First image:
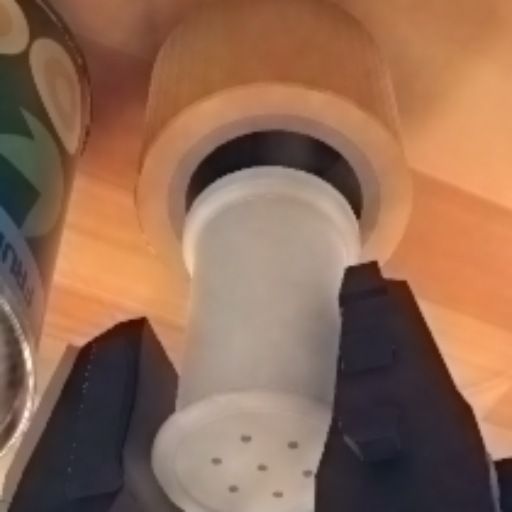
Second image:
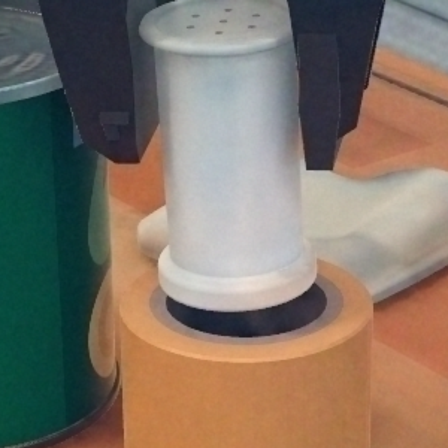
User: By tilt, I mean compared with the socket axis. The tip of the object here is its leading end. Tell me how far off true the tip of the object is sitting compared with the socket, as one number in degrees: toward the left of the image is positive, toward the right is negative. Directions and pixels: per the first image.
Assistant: -2°
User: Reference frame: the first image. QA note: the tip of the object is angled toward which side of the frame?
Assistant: Right
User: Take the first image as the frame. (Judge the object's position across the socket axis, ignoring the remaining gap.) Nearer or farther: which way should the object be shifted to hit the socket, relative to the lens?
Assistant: Nearer
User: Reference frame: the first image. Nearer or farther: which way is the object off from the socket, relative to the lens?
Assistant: Farther
